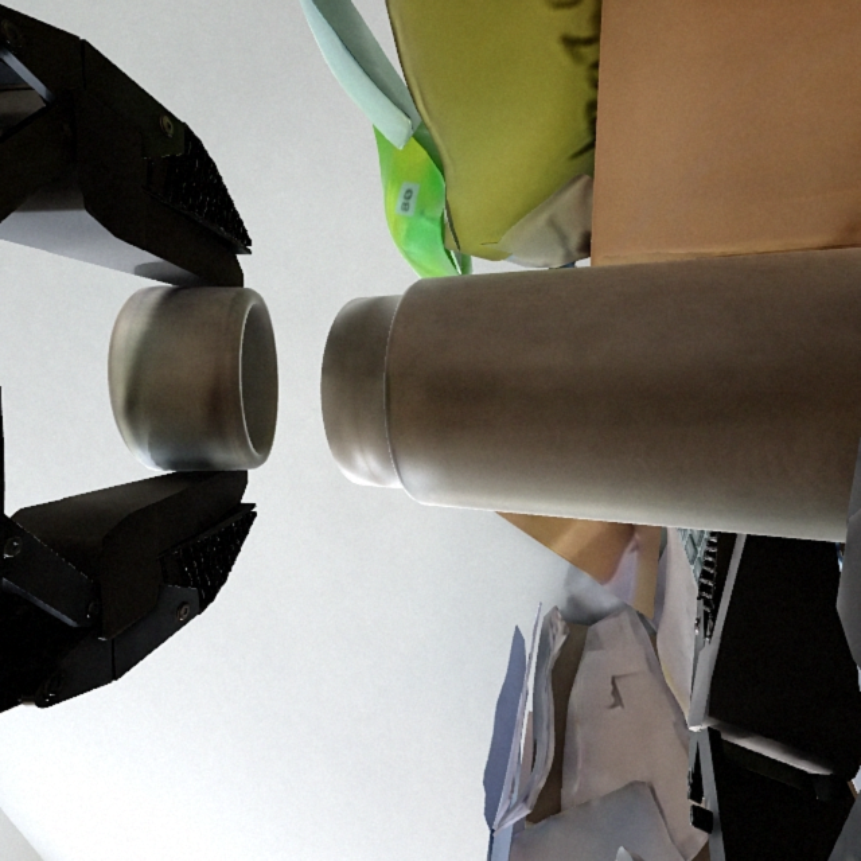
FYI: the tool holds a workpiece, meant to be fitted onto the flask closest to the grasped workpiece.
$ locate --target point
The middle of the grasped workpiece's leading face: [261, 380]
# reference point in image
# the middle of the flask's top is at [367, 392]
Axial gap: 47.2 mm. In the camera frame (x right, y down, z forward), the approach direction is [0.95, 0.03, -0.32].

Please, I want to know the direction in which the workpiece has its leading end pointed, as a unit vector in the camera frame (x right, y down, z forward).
[0.99, -0.01, 0.12]
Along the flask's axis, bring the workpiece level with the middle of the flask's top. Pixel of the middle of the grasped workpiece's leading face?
[385, 379]
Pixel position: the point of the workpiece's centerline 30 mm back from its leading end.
[171, 379]
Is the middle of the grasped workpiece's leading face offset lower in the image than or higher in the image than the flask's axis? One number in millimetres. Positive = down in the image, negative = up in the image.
-4
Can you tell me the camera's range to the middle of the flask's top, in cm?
14.2 cm
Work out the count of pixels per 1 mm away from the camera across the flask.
1.5
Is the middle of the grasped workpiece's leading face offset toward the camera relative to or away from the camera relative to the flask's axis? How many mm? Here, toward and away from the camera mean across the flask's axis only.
Away, 13 mm
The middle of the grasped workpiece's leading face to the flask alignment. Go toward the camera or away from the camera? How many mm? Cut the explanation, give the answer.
Toward, 13 mm
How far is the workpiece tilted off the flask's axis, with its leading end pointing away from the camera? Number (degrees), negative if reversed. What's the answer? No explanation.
25
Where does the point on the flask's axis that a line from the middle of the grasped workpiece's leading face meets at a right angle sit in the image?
[236, 392]
